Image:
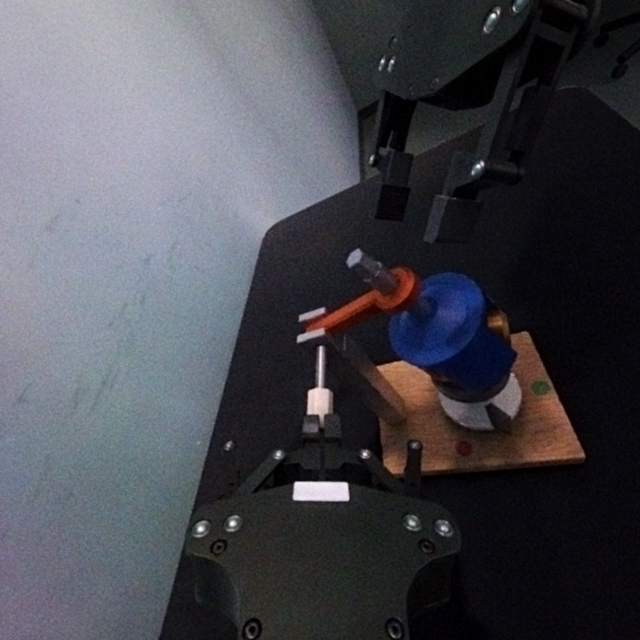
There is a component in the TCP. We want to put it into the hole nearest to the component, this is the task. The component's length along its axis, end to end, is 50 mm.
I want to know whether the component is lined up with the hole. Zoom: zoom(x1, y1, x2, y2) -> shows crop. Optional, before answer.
zoom(270, 290, 370, 390)
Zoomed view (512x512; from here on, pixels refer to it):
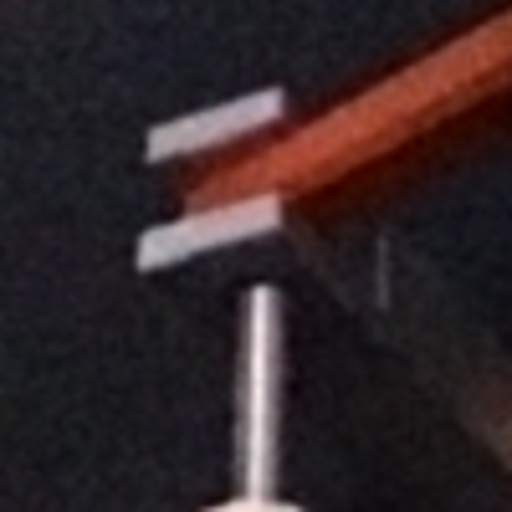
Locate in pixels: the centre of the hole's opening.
[246, 290]
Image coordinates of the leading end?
[265, 292]
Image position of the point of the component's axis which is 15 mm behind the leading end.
[262, 409]
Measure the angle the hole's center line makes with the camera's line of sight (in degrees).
57.7
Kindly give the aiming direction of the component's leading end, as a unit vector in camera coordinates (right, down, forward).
[0.03, -0.87, 0.49]
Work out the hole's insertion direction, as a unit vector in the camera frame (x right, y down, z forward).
[0.03, -0.80, 0.60]
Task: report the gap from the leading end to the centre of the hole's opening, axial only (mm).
2.8
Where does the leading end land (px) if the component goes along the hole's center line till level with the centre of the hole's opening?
[266, 272]
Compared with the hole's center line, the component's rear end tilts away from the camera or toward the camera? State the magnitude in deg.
7.9 deg away
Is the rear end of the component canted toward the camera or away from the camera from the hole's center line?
Away
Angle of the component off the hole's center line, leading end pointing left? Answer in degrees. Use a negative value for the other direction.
0.5
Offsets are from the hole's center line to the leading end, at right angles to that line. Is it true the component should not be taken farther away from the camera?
No
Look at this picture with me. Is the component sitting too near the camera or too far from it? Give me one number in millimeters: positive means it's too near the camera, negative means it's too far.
+4.1 mm
